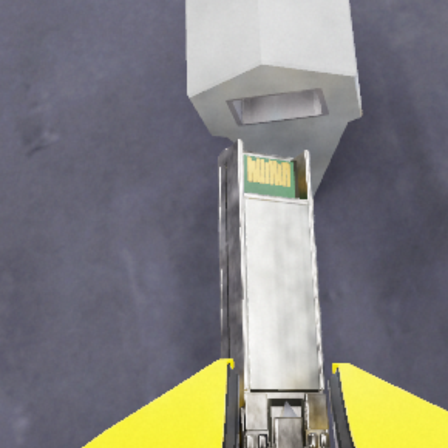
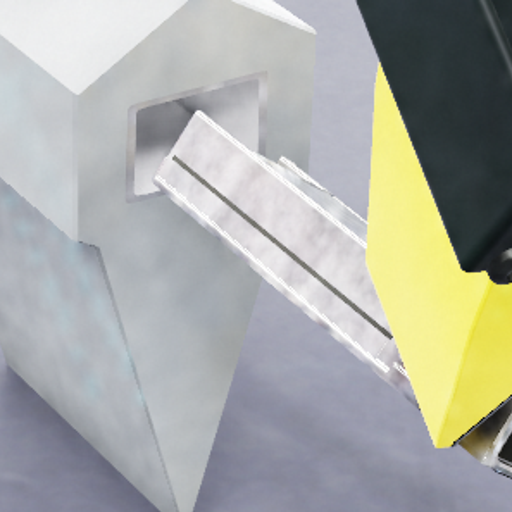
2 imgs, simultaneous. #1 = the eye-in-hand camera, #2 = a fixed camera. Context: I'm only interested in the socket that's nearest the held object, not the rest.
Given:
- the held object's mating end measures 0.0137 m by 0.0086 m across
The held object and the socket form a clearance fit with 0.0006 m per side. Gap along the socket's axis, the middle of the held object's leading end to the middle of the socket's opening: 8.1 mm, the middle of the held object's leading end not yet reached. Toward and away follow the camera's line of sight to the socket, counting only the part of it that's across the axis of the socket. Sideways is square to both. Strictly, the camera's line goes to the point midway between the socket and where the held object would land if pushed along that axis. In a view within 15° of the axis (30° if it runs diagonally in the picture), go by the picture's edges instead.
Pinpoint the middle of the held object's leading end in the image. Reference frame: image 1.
(263, 149)

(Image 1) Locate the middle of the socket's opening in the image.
(278, 107)

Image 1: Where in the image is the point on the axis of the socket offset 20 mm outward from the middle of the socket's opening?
(285, 216)

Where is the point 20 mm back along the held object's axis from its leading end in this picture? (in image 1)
(268, 265)

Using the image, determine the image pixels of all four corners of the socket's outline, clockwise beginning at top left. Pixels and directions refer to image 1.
(231, 101), (317, 90), (323, 114), (242, 124)

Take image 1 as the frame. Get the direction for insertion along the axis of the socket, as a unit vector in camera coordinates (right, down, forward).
[-0.06, -0.90, 0.42]

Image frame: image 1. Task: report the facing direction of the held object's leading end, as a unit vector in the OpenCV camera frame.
[-0.04, -0.91, 0.42]

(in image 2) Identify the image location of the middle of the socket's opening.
(197, 137)

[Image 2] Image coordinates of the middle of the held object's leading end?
(215, 166)

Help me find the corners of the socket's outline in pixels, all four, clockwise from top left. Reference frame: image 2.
(135, 109), (260, 77), (257, 163), (134, 197)

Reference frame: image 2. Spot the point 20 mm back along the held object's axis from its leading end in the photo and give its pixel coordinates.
(325, 256)

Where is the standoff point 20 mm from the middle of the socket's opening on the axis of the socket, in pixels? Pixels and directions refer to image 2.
(305, 221)

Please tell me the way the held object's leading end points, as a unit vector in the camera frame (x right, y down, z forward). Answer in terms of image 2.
[-0.50, -0.54, 0.68]

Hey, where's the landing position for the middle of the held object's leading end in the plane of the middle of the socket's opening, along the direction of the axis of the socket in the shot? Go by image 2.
(173, 133)

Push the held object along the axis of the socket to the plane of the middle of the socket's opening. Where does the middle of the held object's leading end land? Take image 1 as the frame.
(261, 107)

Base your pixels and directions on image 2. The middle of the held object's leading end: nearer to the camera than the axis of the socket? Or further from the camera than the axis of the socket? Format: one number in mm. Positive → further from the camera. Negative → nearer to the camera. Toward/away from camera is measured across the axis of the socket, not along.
-2.9

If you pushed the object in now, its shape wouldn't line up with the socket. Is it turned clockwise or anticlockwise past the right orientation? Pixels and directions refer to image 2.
It's turned clockwise past it.

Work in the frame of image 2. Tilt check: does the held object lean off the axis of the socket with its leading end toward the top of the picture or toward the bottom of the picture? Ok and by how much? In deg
1 degree up
